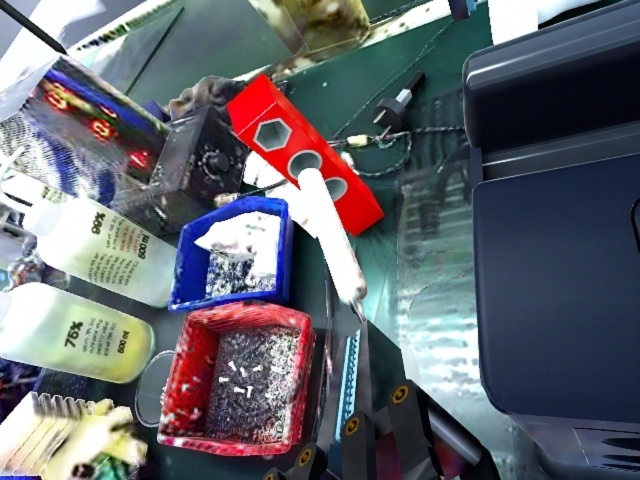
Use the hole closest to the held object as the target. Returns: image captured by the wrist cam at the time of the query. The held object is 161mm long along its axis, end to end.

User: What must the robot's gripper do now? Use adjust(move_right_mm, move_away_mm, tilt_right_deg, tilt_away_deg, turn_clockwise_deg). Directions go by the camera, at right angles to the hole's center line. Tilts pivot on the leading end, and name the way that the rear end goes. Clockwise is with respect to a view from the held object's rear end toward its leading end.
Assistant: adjust(0.6, 2.8, 2, 1, 0)
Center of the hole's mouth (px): (304, 165)
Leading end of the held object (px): (308, 175)
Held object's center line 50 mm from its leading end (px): (328, 225)
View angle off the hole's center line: 41.1°
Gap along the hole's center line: 14.2 mm
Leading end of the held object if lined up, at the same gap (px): (310, 177)
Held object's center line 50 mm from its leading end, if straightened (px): (330, 225)
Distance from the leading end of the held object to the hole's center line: 2.8 mm
